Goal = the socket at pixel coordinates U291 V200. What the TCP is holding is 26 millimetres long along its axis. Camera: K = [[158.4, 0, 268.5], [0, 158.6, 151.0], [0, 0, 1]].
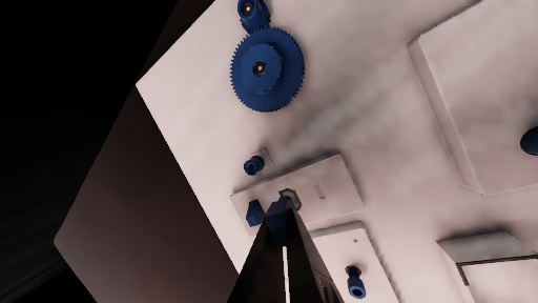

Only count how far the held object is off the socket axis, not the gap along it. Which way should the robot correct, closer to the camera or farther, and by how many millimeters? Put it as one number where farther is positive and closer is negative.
+12.4 mm
